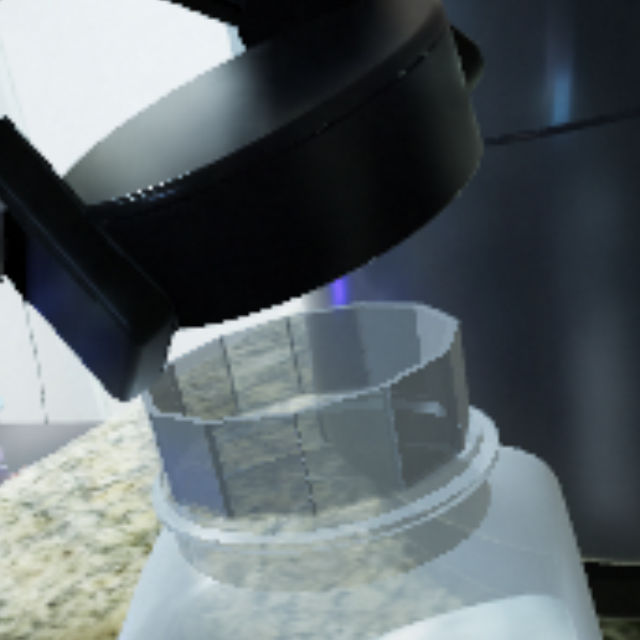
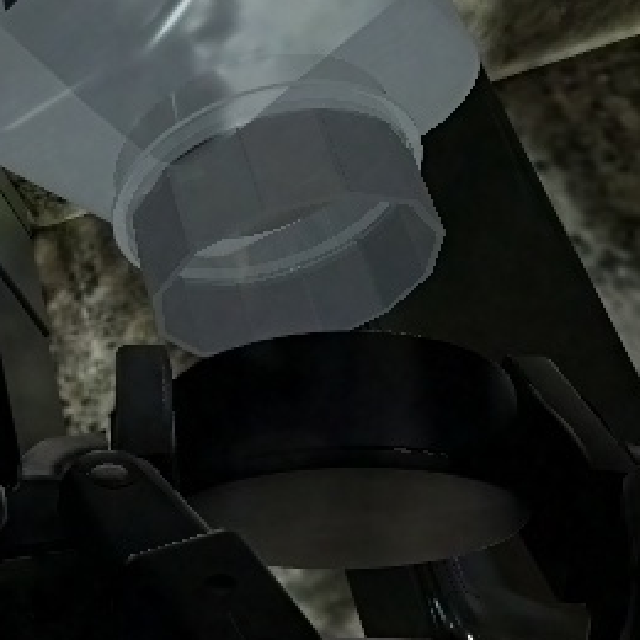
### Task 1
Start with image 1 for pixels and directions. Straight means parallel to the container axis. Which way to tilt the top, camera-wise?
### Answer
Away from the camera.
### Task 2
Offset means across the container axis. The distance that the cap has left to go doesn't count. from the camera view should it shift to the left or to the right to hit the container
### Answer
to the left
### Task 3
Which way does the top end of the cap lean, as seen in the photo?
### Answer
Left
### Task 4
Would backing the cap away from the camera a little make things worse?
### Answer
No
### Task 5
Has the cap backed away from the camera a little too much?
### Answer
No
